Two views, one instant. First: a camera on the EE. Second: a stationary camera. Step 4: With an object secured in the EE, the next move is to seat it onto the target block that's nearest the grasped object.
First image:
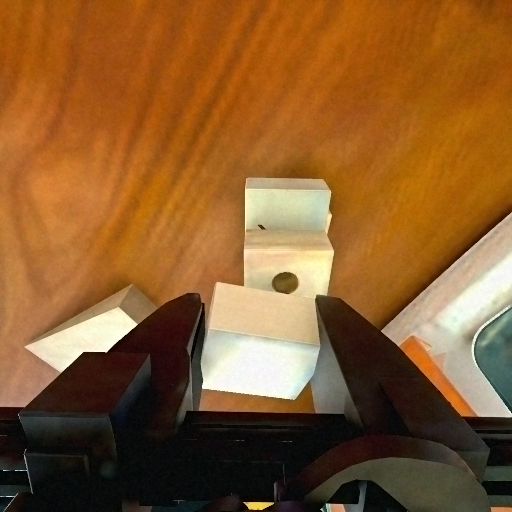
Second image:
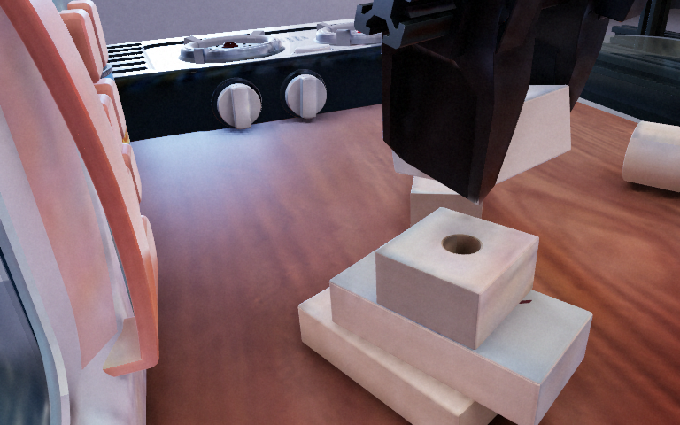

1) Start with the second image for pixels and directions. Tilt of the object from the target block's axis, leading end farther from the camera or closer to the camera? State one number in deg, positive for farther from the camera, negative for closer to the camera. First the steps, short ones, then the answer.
Leading end at (479, 161)
10 mm back along its center line: (476, 121)
If it were straight, that would be at (482, 122)
The difference has a component of 1.1 px farther from the camera
At about 1.3 px/mm, that's 1.1 / 1.3 = 0.8 mm
Its back end leans asin(0.8 / 10) = 5° that way, so its leading end points closer to the camera
Final answer: -5

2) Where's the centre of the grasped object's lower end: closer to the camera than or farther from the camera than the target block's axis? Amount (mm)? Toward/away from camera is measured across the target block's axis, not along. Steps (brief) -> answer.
The second image: leading end at (479, 161), target block at (457, 243)
The first image: leading end at (258, 322), target block at (286, 285)
Let g be the gap along the axis, d the offset away from the second image's camera, and s the offset to the right in the second image
s ≈ 4.0 mm
In the second image it looks 20.3 mm out along the axis: 0.86 g + 0.51 d - 0.01 s = 20.3
In the first image it looks -10.0 mm across the axis (right is positive): -0.95 d - 0.31 s = -10.0
Solving: g = 18.2 mm, d = 9.2 mm
Final answer: farther, 9.2 mm

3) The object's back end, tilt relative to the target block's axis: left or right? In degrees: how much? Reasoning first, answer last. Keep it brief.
Leading end at (479, 161)
10 mm back along its center line: (476, 121)
If it were straight, that would be at (482, 122)
The difference has a component of 6.5 px left
At about 4.36 px/mm, that's 6.5 / 4.36 = 1.5 mm
Its back end leans asin(1.5 / 10) = 9° that way, so its leading end points right
Final answer: left, 9 degrees

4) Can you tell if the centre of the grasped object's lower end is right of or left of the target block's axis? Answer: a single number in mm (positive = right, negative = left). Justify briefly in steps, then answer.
Leading end at (479, 161), target block at (457, 243)
Gap along the axis ≈ 18.2 mm
Pushed straight on, it lands at (475, 226)
Its miss has a component of 16.3 px right
Scale that way ≈ 4.06 px/mm
Offset = 16.3 / 4.06 = 4.0 mm
Final answer: +4.0

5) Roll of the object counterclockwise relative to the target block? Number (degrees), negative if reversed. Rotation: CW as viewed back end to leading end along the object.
-13
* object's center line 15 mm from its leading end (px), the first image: (258, 368)
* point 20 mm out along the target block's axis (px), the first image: (292, 324)
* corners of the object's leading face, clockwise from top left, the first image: (215, 280), (323, 299), (291, 354), (202, 341)
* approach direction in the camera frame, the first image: [0.01, -0.51, 0.86]
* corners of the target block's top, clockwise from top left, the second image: (373, 251), (440, 205), (541, 236), (480, 294)
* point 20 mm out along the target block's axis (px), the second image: (461, 168)
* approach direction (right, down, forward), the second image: [0.06, 0.89, 0.46]
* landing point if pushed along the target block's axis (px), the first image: (258, 286)

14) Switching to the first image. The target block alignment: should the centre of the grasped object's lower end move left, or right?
right

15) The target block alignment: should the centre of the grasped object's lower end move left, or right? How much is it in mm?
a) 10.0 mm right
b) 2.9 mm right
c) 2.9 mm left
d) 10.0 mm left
a
